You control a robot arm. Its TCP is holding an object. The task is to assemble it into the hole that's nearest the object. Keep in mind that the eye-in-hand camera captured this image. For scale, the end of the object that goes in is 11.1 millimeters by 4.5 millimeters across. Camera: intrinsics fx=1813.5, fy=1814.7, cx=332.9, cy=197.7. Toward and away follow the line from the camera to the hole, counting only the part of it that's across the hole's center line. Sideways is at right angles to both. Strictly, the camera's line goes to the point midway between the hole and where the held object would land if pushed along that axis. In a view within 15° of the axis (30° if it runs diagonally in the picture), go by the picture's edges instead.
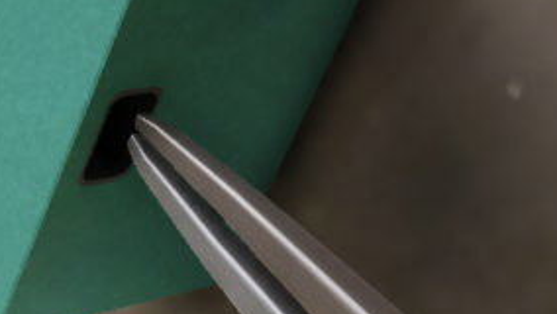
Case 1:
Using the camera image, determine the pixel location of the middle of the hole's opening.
(120, 137)

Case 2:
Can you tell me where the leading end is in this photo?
(138, 129)

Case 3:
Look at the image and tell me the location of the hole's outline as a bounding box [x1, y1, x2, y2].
[79, 90, 161, 182]

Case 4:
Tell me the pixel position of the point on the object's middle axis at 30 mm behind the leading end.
(253, 251)

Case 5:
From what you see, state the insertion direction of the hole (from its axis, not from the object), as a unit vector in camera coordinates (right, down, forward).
[-0.63, -0.62, 0.46]

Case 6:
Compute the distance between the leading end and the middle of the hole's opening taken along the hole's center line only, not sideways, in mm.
4.7 mm

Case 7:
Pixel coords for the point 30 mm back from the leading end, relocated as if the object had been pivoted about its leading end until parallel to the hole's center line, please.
(271, 268)

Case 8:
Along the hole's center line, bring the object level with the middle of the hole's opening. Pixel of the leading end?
(118, 109)

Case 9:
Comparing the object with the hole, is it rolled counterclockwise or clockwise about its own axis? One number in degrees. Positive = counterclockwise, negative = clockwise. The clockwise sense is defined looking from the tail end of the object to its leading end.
-2.4

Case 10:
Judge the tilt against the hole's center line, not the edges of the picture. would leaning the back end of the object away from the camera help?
yes

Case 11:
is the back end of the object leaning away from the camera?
no

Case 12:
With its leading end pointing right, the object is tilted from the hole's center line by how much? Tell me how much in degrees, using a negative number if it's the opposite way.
+0.2

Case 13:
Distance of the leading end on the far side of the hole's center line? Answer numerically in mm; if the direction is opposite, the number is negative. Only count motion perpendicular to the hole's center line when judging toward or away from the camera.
-5.4
